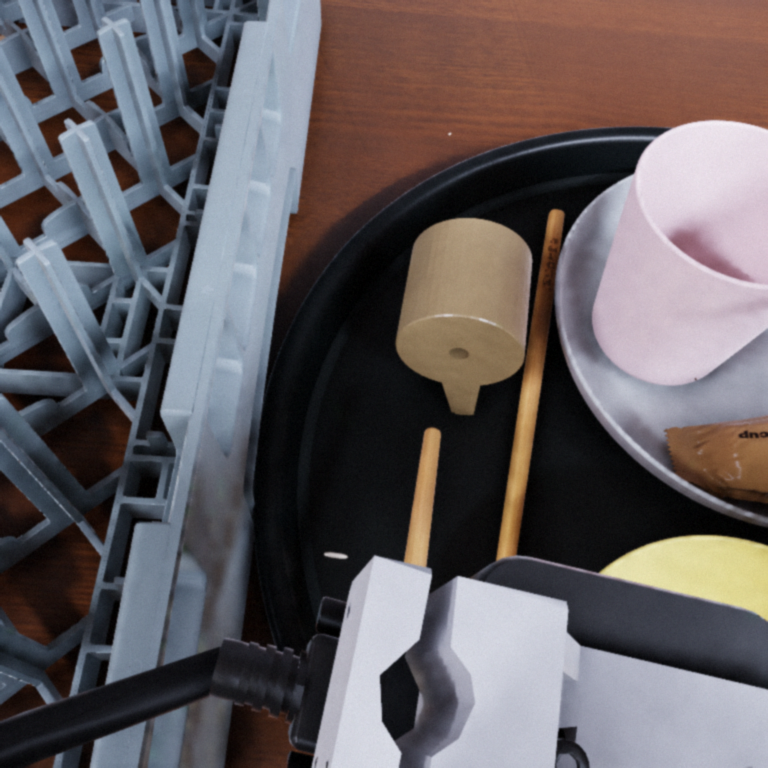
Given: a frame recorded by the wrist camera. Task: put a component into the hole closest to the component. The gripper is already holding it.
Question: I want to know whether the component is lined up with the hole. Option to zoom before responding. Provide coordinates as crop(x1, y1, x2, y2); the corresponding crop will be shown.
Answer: crop(320, 320, 550, 550)
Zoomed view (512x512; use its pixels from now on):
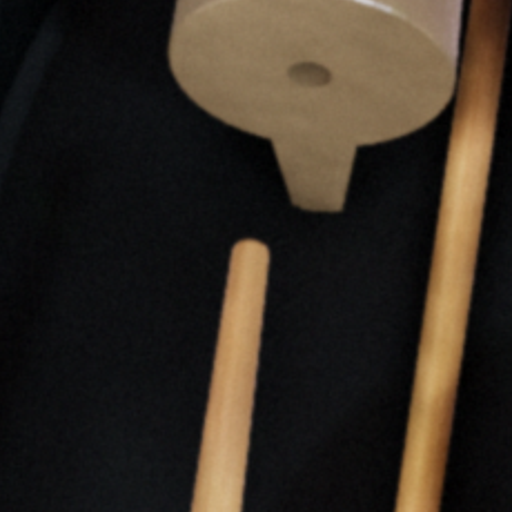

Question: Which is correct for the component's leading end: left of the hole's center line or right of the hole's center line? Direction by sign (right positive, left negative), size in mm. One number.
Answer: -5

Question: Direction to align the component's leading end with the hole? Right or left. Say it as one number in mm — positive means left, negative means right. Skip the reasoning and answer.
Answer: -5

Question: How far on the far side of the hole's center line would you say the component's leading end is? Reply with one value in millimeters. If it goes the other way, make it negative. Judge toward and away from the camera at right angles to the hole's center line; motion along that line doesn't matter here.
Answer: -2

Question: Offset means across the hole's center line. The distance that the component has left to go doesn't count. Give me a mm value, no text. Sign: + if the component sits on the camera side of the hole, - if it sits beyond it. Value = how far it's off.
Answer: 2

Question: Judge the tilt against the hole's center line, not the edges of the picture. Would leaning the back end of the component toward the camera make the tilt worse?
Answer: Yes

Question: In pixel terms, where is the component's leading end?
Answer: (251, 246)

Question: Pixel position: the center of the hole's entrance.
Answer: (309, 74)

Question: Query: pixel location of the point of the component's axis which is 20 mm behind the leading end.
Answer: (235, 362)

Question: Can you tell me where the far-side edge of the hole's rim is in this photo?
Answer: (307, 86)

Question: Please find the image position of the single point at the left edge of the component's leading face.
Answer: (233, 244)

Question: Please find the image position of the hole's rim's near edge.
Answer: (311, 62)

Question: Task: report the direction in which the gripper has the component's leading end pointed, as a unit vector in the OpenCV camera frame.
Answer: [0.15, -0.79, 0.60]

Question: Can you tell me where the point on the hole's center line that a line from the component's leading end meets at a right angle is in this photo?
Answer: (285, 258)

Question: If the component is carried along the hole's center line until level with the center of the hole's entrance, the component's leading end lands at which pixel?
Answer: (278, 62)
